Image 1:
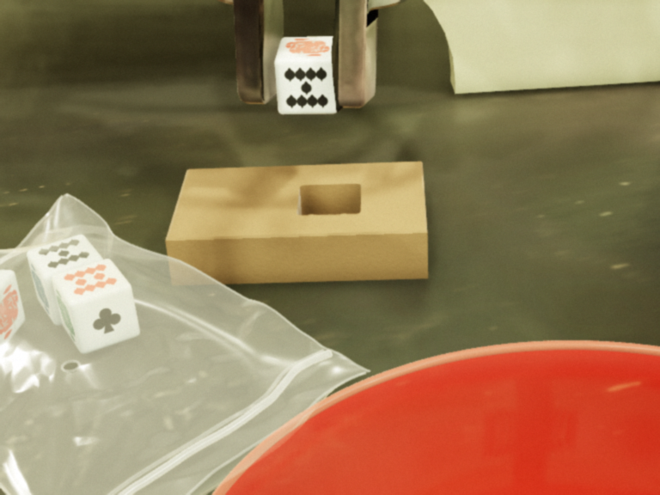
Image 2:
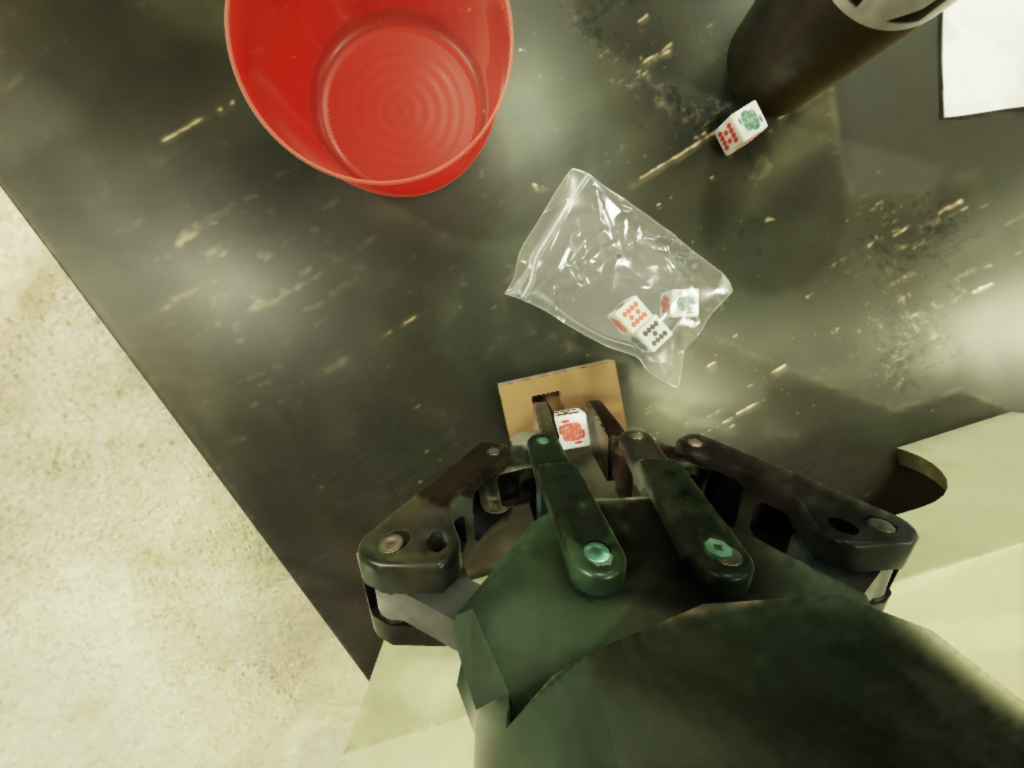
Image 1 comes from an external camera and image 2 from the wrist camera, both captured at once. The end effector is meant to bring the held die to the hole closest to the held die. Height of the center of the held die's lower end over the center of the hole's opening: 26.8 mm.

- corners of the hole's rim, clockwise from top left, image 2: [531, 396], [560, 390], [566, 419], [537, 425]
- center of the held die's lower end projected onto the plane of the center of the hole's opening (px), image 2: [557, 414]
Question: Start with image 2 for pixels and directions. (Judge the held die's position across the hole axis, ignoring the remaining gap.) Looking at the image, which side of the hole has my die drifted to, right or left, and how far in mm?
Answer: Right, 4.6 mm
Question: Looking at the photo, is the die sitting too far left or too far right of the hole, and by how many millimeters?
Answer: Too far right, 4.6 mm
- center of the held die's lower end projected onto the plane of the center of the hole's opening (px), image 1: [316, 191]
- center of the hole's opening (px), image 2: [549, 408]
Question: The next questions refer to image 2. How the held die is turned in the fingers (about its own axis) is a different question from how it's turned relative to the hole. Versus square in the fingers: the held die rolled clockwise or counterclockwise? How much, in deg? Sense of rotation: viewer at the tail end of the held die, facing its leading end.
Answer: counterclockwise, 8 degrees
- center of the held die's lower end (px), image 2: [565, 425]
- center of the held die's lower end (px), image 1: [310, 102]
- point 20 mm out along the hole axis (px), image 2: [554, 414]
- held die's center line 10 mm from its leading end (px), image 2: [569, 429]
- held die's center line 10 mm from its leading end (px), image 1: [308, 67]
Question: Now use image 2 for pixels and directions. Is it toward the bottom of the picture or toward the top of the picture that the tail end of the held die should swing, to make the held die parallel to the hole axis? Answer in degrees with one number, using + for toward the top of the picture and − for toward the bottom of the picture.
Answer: -1
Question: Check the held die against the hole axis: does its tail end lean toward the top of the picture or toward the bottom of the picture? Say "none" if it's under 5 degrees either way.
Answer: none
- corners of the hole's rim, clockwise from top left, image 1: [299, 185], [361, 183], [360, 213], [296, 215]
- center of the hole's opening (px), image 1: [329, 199]
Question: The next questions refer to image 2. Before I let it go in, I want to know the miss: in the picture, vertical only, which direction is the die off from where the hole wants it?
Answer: Down
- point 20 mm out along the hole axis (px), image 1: [325, 133]
